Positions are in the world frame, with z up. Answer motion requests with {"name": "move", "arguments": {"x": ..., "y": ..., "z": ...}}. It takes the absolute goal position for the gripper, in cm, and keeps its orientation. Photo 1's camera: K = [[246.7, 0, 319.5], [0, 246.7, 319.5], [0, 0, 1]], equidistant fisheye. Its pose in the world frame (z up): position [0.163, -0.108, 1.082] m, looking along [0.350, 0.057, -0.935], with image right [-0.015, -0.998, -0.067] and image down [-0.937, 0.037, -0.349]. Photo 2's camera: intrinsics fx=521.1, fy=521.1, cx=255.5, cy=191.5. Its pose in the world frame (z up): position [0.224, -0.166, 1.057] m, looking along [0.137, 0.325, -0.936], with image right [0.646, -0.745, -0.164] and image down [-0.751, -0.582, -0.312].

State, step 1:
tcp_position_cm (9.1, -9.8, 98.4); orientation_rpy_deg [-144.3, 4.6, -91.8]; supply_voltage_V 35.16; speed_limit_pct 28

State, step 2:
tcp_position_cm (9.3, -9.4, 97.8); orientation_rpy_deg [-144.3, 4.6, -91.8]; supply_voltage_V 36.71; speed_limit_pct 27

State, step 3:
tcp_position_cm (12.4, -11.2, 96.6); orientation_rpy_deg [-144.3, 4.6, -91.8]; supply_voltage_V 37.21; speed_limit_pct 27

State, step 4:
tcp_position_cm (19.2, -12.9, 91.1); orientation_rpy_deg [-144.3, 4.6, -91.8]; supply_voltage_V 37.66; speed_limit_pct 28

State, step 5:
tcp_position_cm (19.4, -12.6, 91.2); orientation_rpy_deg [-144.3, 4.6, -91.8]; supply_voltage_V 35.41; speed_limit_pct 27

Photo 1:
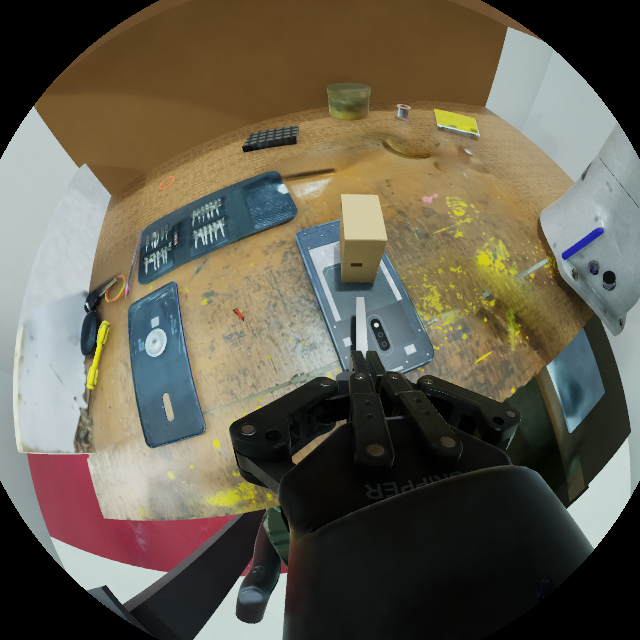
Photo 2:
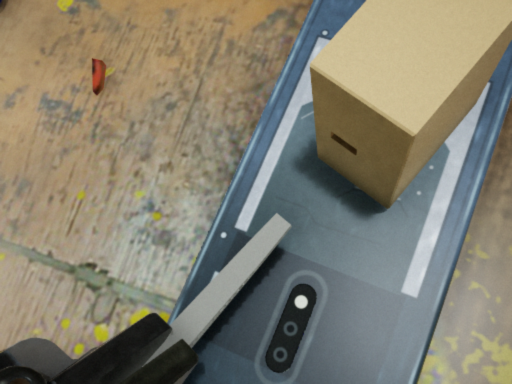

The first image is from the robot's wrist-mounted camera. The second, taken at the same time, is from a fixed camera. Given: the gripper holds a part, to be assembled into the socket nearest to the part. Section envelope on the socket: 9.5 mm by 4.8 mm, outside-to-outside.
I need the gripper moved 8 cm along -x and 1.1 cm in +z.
{"name": "move", "arguments": {"x": 11.4, "y": -12.6, "z": 92.3}}
